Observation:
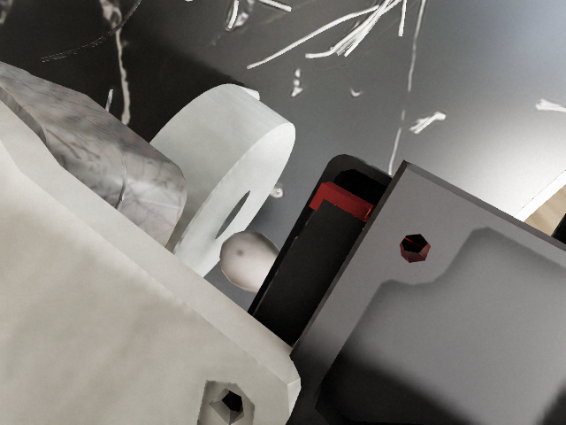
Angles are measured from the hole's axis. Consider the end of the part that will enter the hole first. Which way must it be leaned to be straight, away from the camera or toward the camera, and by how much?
Toward the camera, 11°
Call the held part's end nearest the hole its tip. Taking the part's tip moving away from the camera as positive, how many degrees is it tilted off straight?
11°
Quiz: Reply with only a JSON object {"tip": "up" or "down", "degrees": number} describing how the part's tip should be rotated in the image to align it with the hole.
{"tip": "up", "degrees": 3}
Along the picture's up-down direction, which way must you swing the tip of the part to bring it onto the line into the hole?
Upward
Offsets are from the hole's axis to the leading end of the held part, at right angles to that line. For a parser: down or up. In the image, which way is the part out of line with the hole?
down
